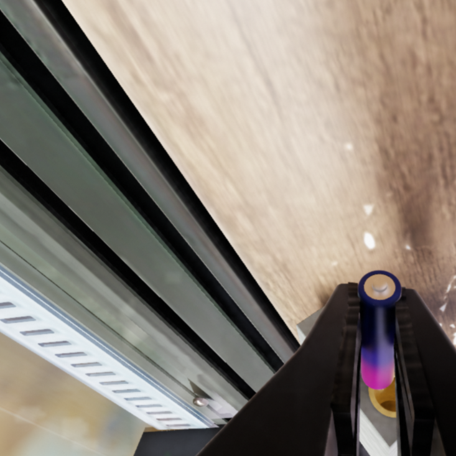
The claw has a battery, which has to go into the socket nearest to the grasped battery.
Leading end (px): x=377, y=373
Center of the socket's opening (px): x=394, y=389
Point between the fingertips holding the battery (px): x=379, y=308
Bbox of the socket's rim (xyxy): [373, 368, 415, 411]
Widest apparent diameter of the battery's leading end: 34 px
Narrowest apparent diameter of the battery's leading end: 33 px
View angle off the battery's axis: 25 deg
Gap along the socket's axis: 11.5 mm
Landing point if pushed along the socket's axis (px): x=377, y=389
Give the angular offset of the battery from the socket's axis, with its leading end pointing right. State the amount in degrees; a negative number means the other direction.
0
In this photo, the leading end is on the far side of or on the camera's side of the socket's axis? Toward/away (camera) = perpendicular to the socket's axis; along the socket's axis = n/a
Camera's side
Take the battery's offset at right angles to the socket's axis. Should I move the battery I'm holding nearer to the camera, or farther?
I should move it farther.
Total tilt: 1 deg
